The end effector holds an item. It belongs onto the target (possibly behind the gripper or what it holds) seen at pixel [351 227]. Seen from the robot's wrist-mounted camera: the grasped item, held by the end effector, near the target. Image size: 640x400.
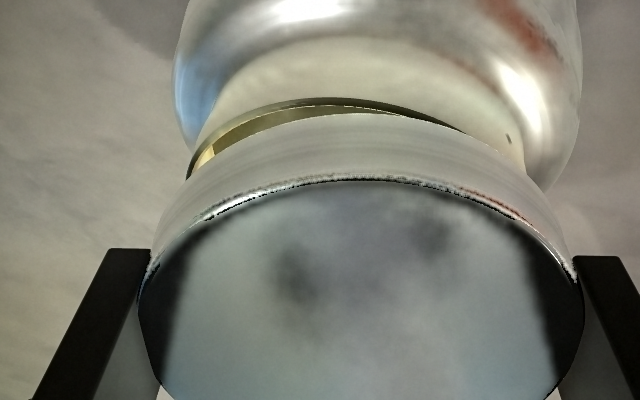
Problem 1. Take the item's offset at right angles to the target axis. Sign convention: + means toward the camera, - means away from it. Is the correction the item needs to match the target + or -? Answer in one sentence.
The correction is -.
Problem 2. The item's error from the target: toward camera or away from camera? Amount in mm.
Toward camera, 2.6 mm.
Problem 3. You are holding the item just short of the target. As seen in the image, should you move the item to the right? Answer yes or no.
No
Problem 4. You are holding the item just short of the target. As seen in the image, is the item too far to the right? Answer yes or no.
Yes
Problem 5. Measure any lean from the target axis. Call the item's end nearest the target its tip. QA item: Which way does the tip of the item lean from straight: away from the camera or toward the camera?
The tip leans 13° away from the camera.
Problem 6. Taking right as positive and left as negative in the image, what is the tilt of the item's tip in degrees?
-7°
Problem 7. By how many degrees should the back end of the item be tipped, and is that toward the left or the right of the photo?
7°, toward the left.
